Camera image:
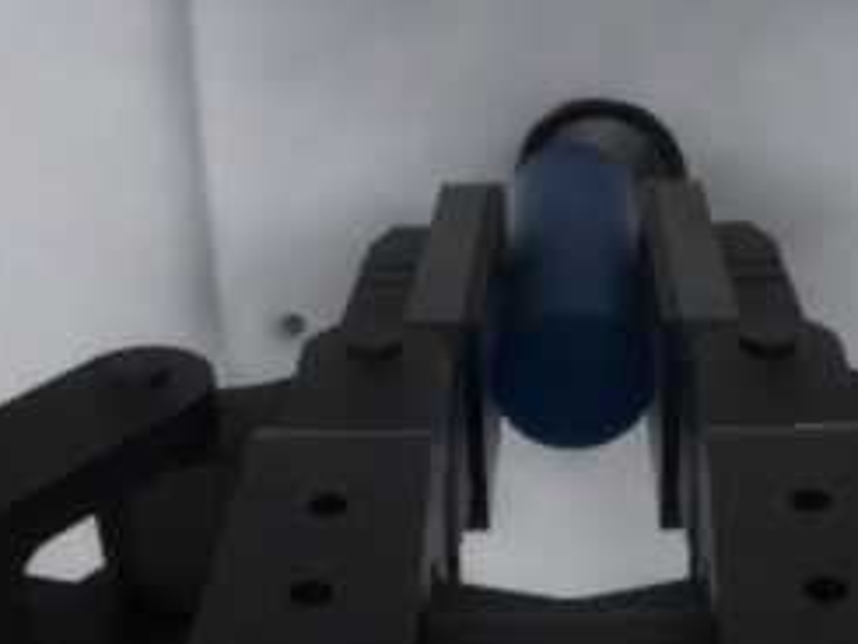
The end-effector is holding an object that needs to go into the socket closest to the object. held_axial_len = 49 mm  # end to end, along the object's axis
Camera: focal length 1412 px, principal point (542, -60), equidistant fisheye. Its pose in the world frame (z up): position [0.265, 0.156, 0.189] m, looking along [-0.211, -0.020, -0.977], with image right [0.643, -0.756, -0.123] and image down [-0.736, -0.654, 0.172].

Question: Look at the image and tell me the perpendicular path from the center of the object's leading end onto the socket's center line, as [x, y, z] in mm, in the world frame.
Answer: [2.7, -1.8, 0.0]

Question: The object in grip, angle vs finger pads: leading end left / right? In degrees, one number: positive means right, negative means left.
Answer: 0

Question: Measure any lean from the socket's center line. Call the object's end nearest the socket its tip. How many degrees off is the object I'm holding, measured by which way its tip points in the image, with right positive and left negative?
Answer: -6°

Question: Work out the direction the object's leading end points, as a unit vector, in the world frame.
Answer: [-0.05, 0.09, -0.99]

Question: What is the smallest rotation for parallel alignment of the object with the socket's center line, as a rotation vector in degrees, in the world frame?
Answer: [-5, -3, 0]

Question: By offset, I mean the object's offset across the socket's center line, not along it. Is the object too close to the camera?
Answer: No.

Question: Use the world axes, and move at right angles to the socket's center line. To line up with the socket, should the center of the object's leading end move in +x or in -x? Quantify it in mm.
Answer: +x, 3 mm

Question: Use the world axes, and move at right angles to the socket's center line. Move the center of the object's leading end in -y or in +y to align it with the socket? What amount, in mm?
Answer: -y, 2 mm

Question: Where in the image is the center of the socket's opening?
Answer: (600, 180)

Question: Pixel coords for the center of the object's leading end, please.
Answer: (572, 197)

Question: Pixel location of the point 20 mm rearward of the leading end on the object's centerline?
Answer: (572, 261)

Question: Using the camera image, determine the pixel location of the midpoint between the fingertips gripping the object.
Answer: (572, 289)

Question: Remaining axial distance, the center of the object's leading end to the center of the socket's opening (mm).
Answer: 4 mm

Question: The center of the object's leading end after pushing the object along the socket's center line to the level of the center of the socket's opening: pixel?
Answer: (576, 185)

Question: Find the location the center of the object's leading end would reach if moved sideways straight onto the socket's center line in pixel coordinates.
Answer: (597, 191)

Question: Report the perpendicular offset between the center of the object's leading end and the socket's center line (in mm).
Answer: 3 mm
